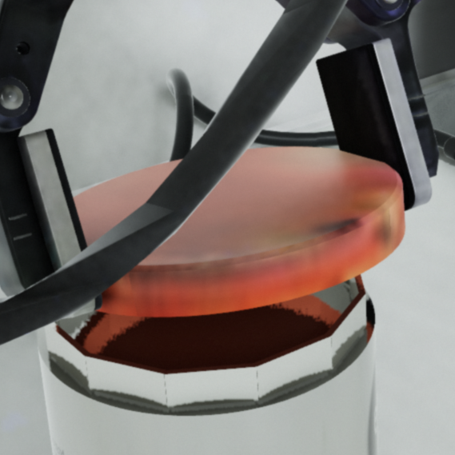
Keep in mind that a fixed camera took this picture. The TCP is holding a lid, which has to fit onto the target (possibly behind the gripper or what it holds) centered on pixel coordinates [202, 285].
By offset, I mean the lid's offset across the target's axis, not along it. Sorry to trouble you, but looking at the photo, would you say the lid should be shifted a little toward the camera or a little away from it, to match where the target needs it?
toward
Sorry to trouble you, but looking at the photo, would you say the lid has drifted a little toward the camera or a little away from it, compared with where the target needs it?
away
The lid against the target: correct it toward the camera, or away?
toward the camera
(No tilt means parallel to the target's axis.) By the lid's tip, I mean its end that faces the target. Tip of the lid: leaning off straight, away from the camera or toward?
Toward
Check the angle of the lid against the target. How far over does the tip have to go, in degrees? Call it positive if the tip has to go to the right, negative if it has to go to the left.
-4°
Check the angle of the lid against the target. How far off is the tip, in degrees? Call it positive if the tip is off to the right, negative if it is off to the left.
+4°
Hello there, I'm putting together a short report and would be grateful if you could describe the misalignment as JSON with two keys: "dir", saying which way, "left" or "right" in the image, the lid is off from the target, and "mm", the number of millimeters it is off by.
{"dir": "right", "mm": 5.7}
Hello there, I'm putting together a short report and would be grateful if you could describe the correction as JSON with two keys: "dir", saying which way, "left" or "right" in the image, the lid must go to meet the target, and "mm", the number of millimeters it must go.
{"dir": "left", "mm": 5.7}
